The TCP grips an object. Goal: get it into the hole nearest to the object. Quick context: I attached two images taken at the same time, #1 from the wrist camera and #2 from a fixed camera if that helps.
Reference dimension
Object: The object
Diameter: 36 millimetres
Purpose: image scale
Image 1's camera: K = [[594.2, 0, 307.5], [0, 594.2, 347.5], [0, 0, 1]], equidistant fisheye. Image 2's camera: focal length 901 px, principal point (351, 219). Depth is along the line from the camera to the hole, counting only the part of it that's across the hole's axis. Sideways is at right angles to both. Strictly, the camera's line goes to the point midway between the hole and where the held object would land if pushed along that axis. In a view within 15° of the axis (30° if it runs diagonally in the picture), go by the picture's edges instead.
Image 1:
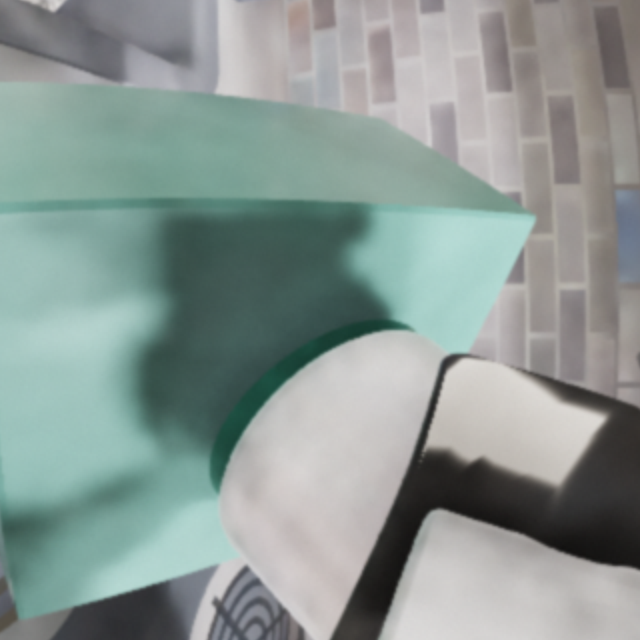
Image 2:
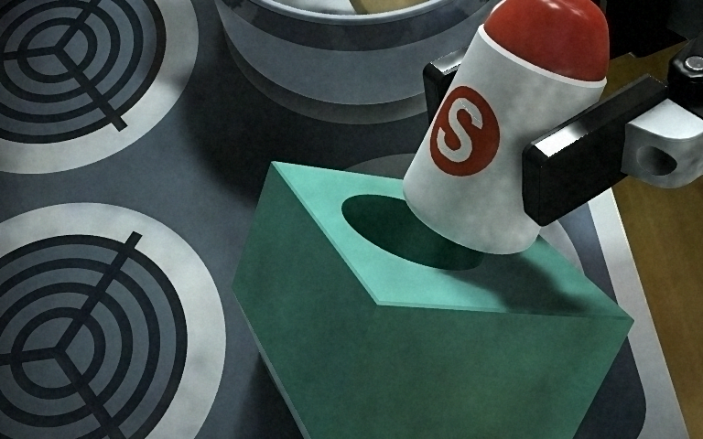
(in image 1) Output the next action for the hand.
Swing the object's tail end 6 degrees to the left and 3 degrees away from the viewer, pivoting on its leading end. Move the object 11.0 mm away from the viewer. Then guide it straight in.
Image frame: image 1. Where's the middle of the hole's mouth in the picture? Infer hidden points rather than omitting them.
(326, 424)
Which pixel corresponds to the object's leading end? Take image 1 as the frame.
(334, 445)
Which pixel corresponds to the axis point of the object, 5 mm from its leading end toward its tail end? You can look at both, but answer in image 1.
(359, 469)
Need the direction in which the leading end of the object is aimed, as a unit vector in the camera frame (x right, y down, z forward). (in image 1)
[-0.58, -0.52, 0.63]
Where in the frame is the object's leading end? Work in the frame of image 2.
(465, 215)
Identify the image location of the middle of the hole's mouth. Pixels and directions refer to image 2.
(413, 230)
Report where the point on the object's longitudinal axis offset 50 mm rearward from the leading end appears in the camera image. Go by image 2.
(552, 33)
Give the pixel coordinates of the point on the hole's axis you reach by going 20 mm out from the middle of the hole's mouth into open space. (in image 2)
(440, 160)
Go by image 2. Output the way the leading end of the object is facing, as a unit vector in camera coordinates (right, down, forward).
[-0.33, 0.82, 0.48]
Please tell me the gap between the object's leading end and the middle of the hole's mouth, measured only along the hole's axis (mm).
9.5 mm
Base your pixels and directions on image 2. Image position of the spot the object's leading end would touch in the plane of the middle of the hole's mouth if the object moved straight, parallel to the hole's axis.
(452, 247)
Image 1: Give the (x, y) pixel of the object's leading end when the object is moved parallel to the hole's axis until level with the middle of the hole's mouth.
(296, 396)
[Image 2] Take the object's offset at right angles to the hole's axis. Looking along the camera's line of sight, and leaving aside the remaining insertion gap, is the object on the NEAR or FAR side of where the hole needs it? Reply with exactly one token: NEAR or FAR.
NEAR
